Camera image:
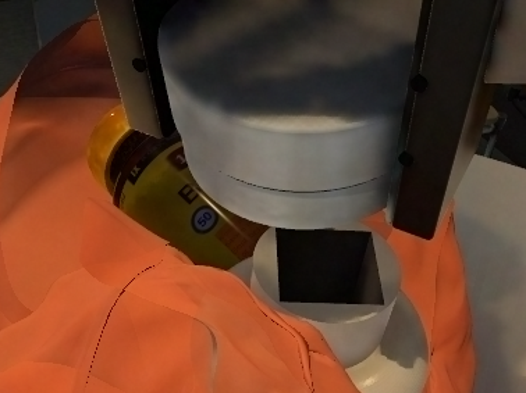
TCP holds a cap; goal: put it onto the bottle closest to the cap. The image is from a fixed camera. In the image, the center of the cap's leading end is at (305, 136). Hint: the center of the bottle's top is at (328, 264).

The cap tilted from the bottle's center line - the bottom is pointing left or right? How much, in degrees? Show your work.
Bottom at (305, 136)
10 mm back along its center line: (305, 83)
If it were straight, that would be at (314, 78)
The difference has a component of 7.6 px left
At about 6.85 px/mm, that's 7.6 / 6.85 = 1.1 mm
Its top leans asin(1.1 / 10) = 6° that way, so its bottom points right
Answer: right, 6°
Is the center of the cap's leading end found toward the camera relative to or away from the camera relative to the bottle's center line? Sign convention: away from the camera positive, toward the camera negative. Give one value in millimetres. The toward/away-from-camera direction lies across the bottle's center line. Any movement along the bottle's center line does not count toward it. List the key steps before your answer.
Bottom at (305, 136), bottle at (328, 264)
Gap along the axis ≈ 33.9 mm
Pushed straight on, it lands at (283, 279)
Its miss has a component of 23.0 px toward the camera
Scale that way ≈ 3.58 px/mm
Offset = 23.0 / 3.58 = 6.4 mm
Answer: -6.4
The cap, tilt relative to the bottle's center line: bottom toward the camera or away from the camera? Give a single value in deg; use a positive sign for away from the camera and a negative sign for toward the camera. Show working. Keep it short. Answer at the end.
Bottom at (305, 136)
10 mm back along its center line: (305, 83)
If it were straight, that would be at (314, 78)
The difference has a component of 4.9 px toward the camera
At about 3.76 px/mm, that's 4.9 / 3.76 = 1.3 mm
Its top leans asin(1.3 / 10) = 7° that way, so its bottom points away from the camera
Answer: 7
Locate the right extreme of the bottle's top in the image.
(402, 278)
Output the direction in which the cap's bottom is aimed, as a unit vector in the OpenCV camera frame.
[0.01, 0.52, 0.86]
